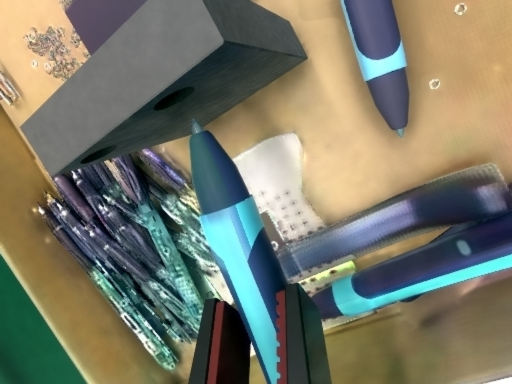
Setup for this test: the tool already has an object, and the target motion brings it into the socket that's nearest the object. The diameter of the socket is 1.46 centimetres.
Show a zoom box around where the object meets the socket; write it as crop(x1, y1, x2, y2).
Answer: crop(80, 60, 270, 250)
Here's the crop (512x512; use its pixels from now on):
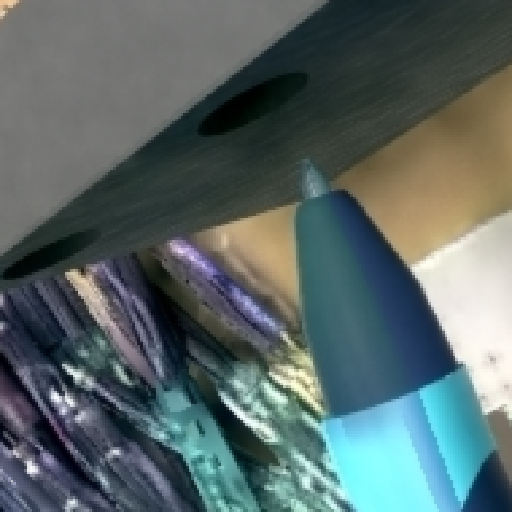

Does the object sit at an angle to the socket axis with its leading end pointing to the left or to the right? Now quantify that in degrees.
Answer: 10° right

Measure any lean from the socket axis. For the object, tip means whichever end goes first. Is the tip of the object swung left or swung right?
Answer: It's swung right.

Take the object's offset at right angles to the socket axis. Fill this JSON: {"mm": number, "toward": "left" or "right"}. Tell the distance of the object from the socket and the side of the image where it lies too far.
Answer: {"mm": 2.2, "toward": "right"}

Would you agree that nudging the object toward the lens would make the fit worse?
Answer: No
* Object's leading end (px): (305, 159)
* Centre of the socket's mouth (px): (254, 104)
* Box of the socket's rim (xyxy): [197, 71, 309, 136]
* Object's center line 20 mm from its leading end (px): (360, 308)
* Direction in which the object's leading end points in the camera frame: [-0.33, -0.94, -0.11]
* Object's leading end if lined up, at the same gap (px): (285, 159)
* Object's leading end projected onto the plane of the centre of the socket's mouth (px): (276, 107)
